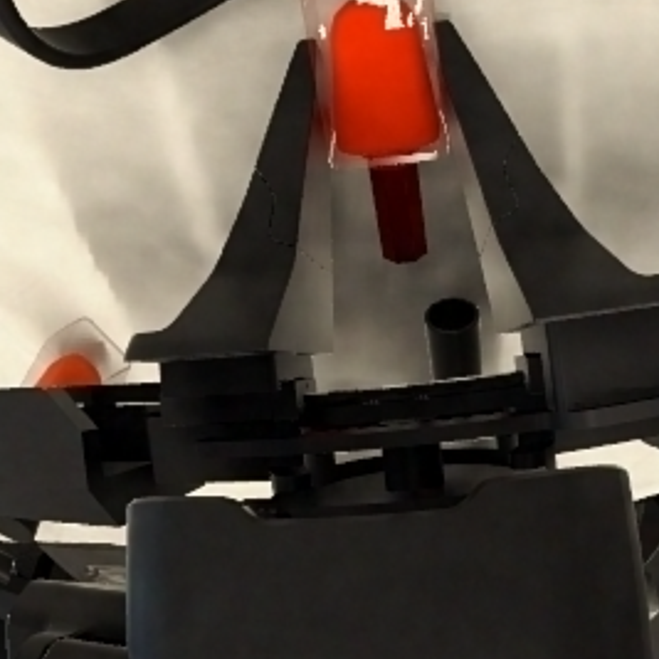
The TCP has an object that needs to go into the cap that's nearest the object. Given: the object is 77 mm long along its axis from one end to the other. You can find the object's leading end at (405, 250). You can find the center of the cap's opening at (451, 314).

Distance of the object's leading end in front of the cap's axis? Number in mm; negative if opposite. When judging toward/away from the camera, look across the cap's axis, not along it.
2.8
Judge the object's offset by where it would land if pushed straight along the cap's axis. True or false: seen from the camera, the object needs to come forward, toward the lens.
False
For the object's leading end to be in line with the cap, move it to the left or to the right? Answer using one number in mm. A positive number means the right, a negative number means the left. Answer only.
11.0
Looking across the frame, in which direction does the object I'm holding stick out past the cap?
To the left.
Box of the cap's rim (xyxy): [428, 299, 475, 330]
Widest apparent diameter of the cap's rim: 47 px
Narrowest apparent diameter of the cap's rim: 31 px
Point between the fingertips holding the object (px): (368, 40)
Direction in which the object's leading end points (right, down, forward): [0.12, 0.82, 0.56]
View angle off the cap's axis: 50 deg
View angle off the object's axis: 56 deg
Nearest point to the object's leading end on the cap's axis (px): (444, 239)
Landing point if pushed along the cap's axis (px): (416, 325)
